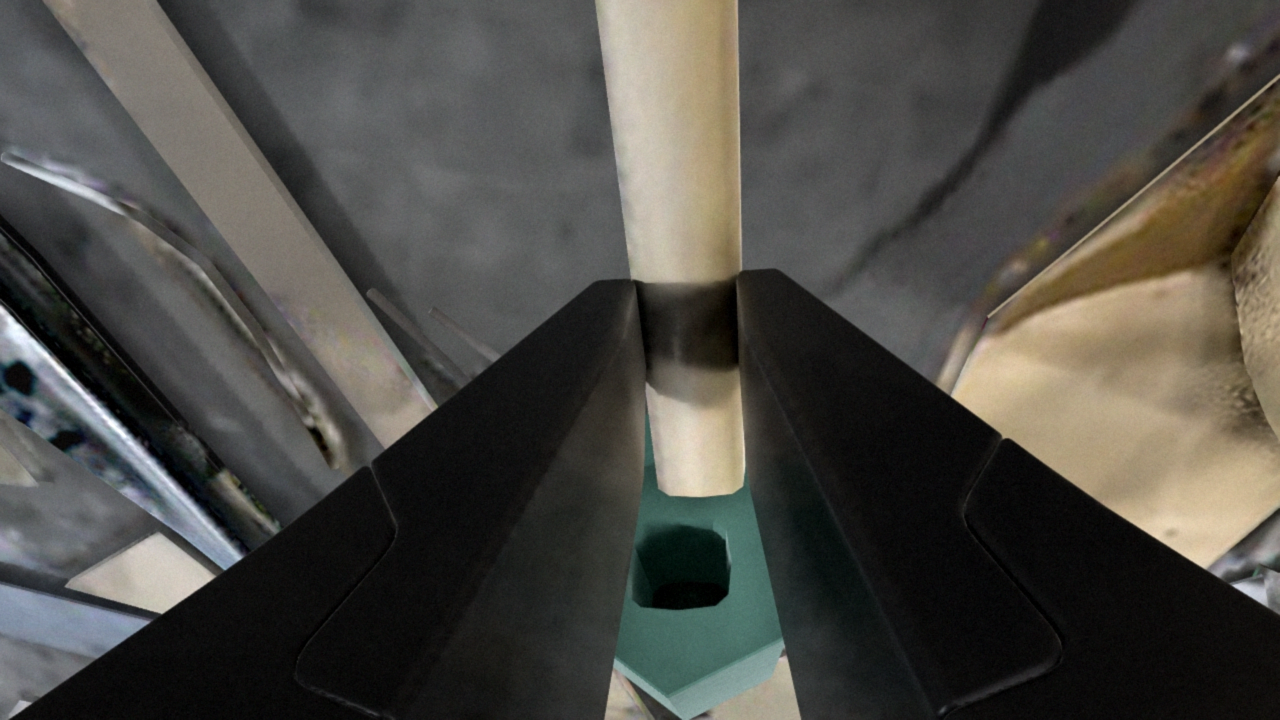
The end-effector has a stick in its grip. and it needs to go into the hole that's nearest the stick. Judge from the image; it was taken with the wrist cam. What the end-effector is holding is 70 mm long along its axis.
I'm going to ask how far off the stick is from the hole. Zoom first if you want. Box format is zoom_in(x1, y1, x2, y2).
zoom_in(420, 210, 890, 680)
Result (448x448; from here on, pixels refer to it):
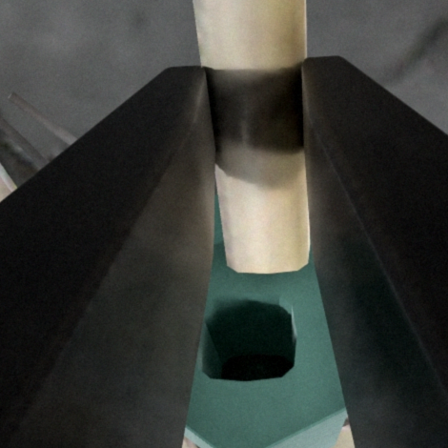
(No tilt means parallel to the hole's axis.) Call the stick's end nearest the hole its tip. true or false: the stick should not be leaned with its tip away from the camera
false
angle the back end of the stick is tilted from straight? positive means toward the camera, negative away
-20°
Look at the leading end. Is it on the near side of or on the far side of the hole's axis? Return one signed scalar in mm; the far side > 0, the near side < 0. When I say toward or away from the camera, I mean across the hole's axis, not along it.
9
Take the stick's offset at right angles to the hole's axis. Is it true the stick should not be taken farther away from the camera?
Yes
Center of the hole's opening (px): (245, 336)
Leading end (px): (267, 252)
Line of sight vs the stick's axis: 40 degrees
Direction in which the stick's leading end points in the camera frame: [0.10, 0.74, 0.67]
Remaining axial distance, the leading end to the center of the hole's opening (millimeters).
Unclear from nearly end-on: roughly 2 to 13 mm. A look from the side would settle it.
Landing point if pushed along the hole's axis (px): (269, 266)
